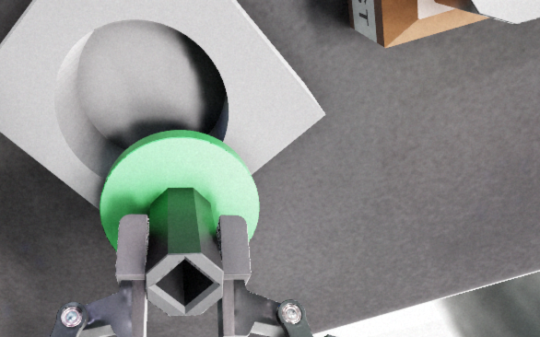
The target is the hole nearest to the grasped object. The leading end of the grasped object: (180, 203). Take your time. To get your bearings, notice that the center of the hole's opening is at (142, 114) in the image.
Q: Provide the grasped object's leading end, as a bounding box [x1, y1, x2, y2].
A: [103, 130, 255, 266]
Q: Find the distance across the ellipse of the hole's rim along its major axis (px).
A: 180
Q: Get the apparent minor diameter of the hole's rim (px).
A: 164
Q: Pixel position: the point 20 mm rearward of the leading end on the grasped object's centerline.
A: (181, 232)
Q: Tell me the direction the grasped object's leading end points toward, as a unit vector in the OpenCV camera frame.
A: [-0.08, -0.48, 0.87]
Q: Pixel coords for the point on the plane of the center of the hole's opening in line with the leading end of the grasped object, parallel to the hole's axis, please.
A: (180, 198)
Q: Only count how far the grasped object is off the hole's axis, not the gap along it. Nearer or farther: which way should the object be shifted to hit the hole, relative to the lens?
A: Nearer
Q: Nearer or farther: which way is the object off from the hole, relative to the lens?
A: Farther
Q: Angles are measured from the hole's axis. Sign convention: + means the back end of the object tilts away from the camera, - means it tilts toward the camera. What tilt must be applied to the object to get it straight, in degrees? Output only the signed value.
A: +5
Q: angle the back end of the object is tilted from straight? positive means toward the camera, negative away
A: +5°
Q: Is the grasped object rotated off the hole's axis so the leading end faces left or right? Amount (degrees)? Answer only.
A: 4° left
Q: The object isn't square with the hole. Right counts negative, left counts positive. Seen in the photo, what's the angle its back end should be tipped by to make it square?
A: 4°
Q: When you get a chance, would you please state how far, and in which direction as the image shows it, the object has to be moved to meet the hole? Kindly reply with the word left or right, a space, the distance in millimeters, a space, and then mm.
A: left 19 mm
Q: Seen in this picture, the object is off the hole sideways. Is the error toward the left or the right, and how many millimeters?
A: Toward the right, 19 mm
